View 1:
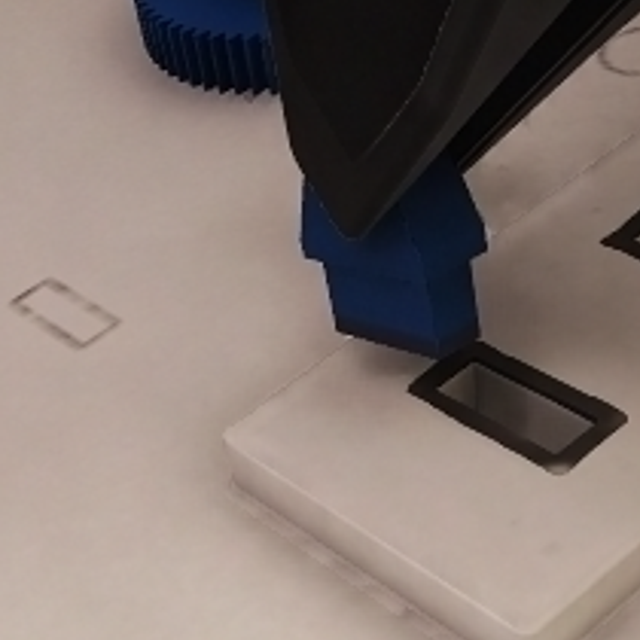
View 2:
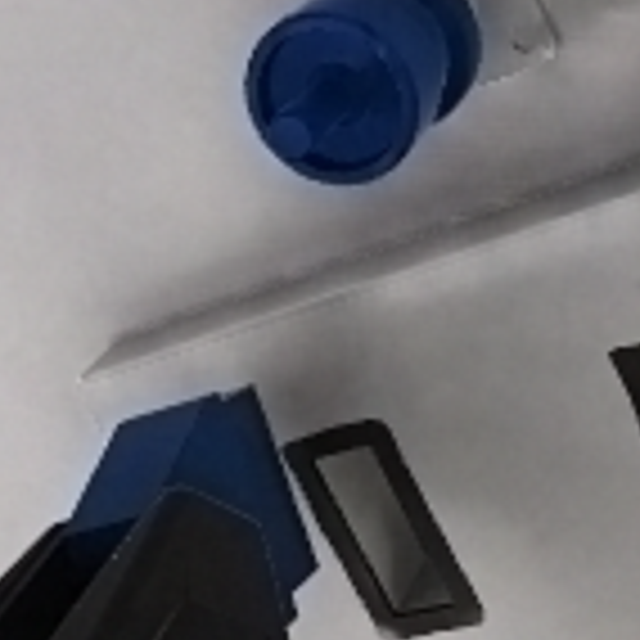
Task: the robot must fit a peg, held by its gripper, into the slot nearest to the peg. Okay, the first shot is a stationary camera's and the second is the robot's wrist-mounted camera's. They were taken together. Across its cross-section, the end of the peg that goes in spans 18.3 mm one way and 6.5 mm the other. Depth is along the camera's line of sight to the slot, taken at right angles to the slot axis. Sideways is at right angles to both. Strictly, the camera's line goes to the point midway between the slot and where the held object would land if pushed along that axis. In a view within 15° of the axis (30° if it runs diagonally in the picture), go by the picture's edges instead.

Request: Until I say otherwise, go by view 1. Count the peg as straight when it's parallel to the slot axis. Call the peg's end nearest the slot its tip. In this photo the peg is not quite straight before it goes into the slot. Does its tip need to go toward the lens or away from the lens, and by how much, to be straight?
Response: Away from the lens, 15°
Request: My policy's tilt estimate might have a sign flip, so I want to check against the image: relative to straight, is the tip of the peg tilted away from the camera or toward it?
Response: The tip is tilted toward the camera.
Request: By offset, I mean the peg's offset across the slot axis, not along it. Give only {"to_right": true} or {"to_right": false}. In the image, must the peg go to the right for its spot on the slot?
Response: {"to_right": true}
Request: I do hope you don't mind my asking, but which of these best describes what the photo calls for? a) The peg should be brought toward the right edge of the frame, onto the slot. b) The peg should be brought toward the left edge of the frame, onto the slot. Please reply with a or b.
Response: a
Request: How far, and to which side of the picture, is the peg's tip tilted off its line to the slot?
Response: 4° to the right
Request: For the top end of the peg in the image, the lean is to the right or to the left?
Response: left
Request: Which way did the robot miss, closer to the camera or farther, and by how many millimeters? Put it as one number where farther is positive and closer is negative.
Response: +5.2 mm
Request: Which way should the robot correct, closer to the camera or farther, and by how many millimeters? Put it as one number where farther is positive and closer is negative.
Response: -5.2 mm
